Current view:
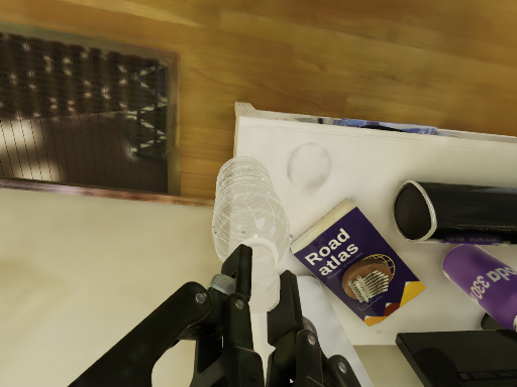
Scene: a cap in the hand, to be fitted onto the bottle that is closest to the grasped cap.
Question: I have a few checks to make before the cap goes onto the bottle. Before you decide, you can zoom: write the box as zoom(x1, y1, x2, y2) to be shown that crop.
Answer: zoom(200, 220, 310, 330)
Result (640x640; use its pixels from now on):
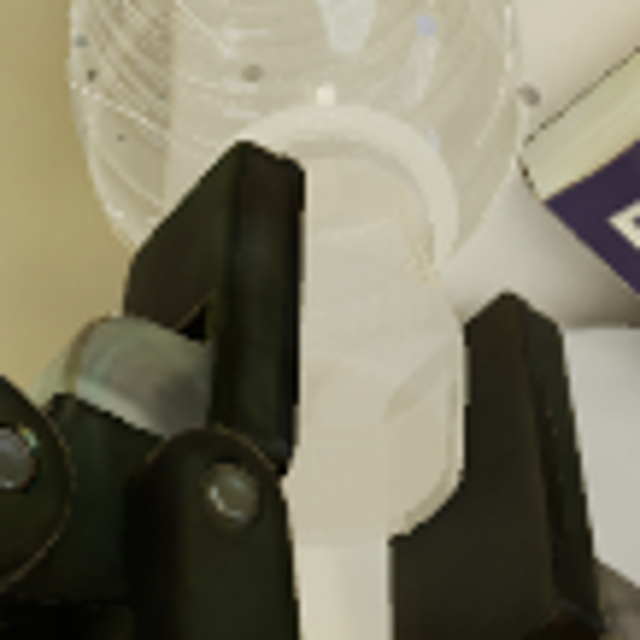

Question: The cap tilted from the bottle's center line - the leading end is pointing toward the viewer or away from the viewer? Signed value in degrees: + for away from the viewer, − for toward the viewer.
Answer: -11

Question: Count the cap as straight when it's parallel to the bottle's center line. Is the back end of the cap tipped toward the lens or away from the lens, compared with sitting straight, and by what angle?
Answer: Away from the lens, 11°

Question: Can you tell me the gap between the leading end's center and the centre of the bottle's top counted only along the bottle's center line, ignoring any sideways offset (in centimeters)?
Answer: 1.60 cm

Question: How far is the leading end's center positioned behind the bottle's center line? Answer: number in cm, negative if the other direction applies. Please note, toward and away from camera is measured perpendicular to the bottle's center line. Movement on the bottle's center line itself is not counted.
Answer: -0.56

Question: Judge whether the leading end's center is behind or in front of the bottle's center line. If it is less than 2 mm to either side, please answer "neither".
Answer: in front

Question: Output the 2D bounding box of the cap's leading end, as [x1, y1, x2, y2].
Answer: [177, 244, 465, 440]

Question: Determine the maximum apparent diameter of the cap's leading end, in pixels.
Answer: 289 px

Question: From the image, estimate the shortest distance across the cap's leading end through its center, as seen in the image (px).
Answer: 194 px

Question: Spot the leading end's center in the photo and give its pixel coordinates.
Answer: [320, 346]

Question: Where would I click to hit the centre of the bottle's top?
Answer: [334, 291]

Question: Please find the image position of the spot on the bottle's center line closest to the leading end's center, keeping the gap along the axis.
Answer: [349, 387]

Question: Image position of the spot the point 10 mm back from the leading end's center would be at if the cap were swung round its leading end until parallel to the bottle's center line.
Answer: [330, 414]

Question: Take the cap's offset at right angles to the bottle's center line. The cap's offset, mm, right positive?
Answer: -2.2 mm

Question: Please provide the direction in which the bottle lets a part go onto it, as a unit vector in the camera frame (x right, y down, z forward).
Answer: [-0.10, -0.36, 0.93]

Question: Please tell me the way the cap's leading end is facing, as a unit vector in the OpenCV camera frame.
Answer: [0.06, -0.54, 0.84]

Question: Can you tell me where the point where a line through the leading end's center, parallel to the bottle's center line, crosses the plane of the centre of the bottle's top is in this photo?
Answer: [307, 253]

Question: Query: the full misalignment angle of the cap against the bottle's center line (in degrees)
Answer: 15°
